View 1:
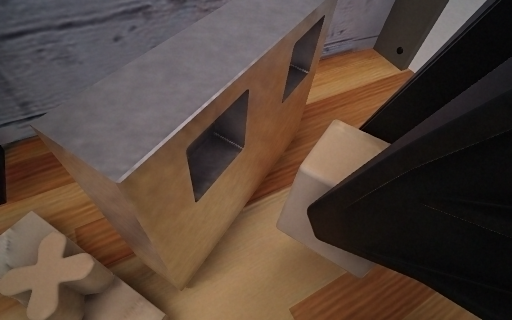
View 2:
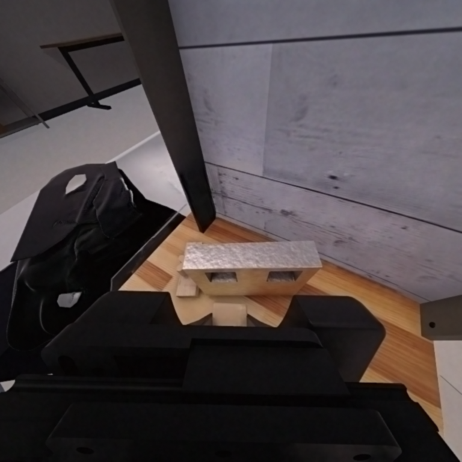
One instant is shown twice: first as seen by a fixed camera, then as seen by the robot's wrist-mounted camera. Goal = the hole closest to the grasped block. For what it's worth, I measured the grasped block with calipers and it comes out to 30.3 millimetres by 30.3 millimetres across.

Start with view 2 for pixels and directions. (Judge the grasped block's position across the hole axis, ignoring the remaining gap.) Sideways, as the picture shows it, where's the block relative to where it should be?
Too far right

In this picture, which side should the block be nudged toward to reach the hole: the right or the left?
It should be nudged toward the left.

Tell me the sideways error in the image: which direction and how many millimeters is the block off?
Right, 8.0 mm
